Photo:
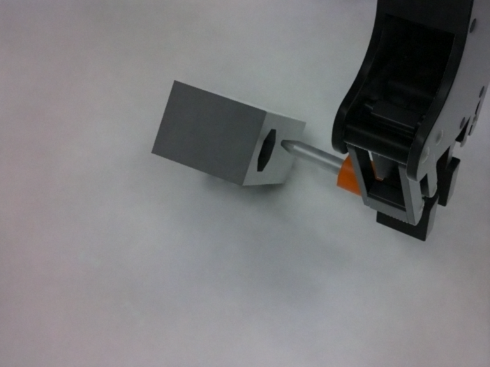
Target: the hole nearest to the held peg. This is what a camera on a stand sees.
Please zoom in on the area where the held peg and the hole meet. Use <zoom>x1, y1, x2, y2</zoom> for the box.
<zoom>200, 30, 380, 210</zoom>
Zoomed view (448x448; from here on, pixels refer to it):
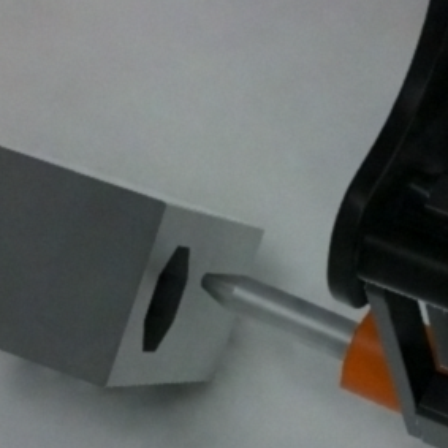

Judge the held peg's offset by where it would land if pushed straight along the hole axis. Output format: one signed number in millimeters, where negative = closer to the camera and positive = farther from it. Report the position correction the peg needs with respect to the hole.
-8

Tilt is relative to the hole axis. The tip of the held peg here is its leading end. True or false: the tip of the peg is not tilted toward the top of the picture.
False

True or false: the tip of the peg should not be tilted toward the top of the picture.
True

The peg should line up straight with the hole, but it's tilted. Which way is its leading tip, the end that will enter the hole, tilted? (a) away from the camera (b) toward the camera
a

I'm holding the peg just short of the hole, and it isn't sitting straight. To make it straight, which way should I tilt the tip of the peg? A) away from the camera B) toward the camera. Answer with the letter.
B
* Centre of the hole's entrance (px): [166, 299]
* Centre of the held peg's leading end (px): [203, 279]
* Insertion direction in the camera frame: [-0.91, -0.33, 0.27]
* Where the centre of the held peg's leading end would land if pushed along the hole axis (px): [189, 274]
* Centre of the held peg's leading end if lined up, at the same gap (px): [180, 304]
